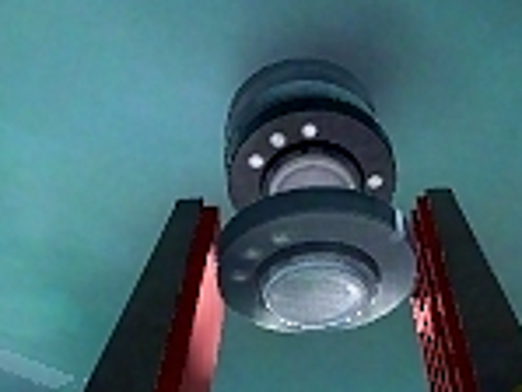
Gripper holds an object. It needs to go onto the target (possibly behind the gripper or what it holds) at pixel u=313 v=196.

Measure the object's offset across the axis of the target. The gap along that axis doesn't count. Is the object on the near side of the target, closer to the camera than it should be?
Yes

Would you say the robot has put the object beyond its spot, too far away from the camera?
No

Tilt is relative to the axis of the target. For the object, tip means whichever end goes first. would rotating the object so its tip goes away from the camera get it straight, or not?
yes

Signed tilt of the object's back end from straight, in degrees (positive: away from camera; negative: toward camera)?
+14°
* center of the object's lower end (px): (316, 250)
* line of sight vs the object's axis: 55°
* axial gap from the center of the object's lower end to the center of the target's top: 23 mm
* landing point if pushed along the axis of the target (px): (313, 169)
